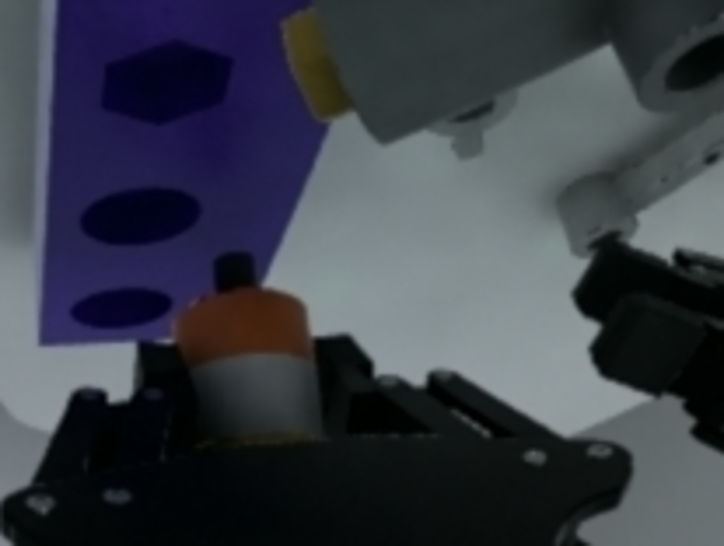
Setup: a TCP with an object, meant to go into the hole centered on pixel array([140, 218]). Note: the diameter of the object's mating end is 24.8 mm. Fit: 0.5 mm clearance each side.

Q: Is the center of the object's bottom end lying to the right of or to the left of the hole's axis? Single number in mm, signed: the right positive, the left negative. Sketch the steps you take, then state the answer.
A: Leading end at (233, 259), hole at (140, 218)
Gap along the axis ≈ 11.8 mm
Pushed straight in, it lands at (225, 211)
Its miss has a component of 84.6 px to the right
Scale that way ≈ 4.75 px/mm
Offset = 84.6 / 4.75 = 17.8 mm
Answer: 17.8

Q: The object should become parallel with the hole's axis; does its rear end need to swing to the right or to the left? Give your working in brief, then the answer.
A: Leading end at (233, 259)
30 mm back along its center line: (246, 390)
If it were straight, that would be at (255, 391)
The difference has a component of 9.7 px to the left
At about 5.29 px/mm, that's 9.7 / 5.29 = 1.8 mm
Its rear end leans asin(1.8 / 30) = 3° that way, so its leading end points to the right
Answer: Right

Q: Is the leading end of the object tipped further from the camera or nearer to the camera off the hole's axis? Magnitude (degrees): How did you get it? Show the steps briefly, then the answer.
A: If it were straight, the object would be seen about 64° from end-on
It's seen about 62° from end-on
Its rear end leans 64 - 62 = 2° nearer to the camera, so its leading end points further from the camera
Answer: Further, 2°

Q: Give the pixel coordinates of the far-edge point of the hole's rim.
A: (146, 244)

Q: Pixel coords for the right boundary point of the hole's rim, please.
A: (201, 208)

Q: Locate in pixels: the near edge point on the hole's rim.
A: (134, 188)

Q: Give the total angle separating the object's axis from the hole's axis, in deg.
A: 4°
